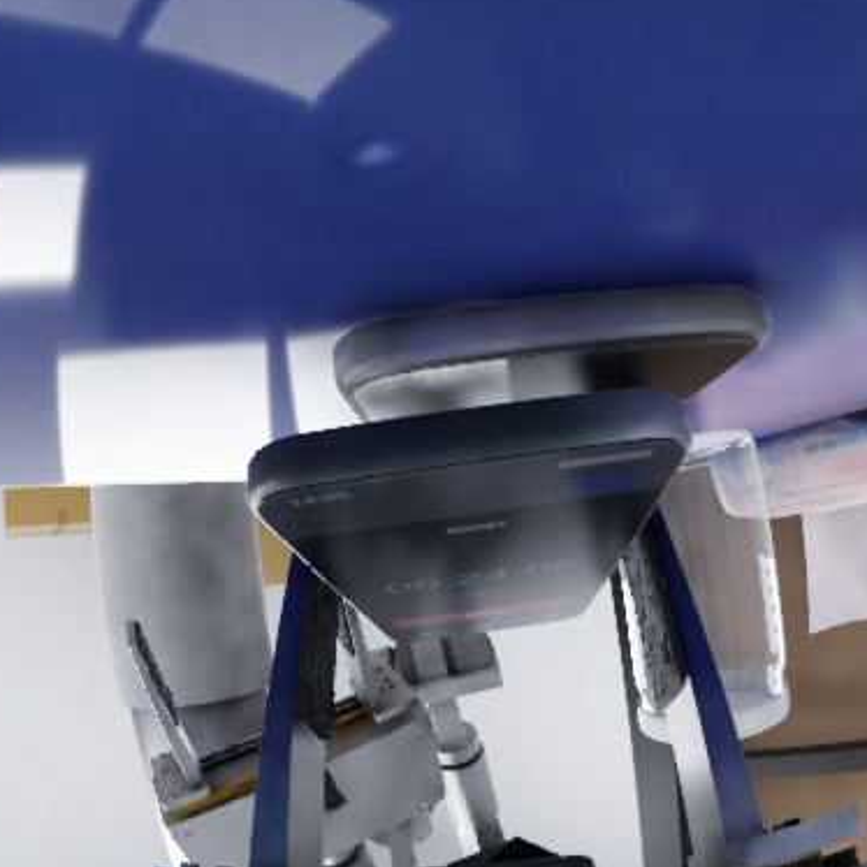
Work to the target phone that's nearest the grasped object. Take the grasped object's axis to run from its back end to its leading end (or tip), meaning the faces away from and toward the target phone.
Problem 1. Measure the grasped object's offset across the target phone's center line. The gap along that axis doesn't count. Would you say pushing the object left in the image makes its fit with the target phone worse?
Yes
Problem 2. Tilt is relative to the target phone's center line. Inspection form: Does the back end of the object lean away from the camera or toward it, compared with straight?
The back end leans 18° toward the camera.
